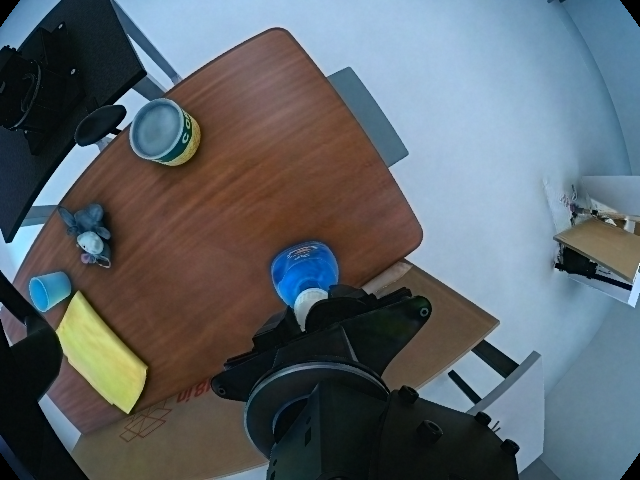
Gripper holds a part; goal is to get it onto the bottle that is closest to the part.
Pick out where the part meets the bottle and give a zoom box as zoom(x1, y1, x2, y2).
zoom(270, 250, 370, 350)
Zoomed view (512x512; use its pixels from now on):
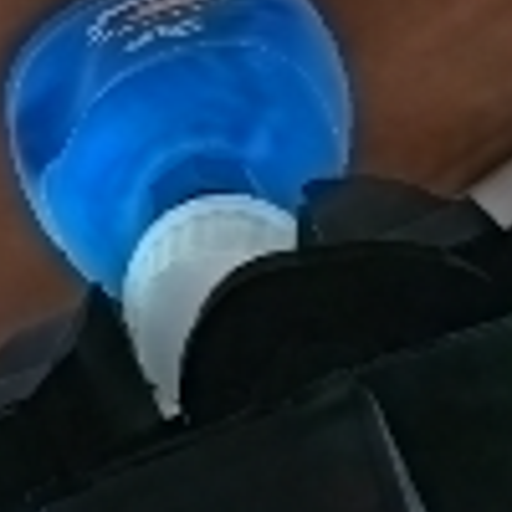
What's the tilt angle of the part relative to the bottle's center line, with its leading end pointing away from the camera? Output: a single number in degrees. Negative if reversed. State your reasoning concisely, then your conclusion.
Leading end at (227, 291)
10 mm back along its center line: (226, 307)
If it were straight, that would be at (235, 322)
The difference has a component of 15.8 px towards the camera
At about 7.44 px/mm, that's 15.8 / 7.44 = 2.1 mm
Its tail end leans asin(2.1 / 10) = 12° that way, so its leading end points away from the camera
Final answer: 12
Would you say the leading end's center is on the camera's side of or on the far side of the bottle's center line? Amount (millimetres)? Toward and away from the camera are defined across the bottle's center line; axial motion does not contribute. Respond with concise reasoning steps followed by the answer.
Leading end at (227, 291), bottle at (214, 243)
Gap along the axis ≈ 26.0 mm
Pushed straight on, it lands at (210, 225)
Its miss has a component of 18.6 px towards the camera
Scale that way ≈ 6.33 px/mm
Offset = 18.6 / 6.33 = 2.9 mm
Final answer: Camera's side, 2.9 mm
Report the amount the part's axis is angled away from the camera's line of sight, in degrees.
11°
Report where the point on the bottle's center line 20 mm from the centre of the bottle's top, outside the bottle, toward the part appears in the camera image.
(228, 294)
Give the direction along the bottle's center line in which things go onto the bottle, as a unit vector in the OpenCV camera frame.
[-0.12, -0.14, 0.98]
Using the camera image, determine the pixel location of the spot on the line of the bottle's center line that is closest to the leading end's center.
(232, 311)
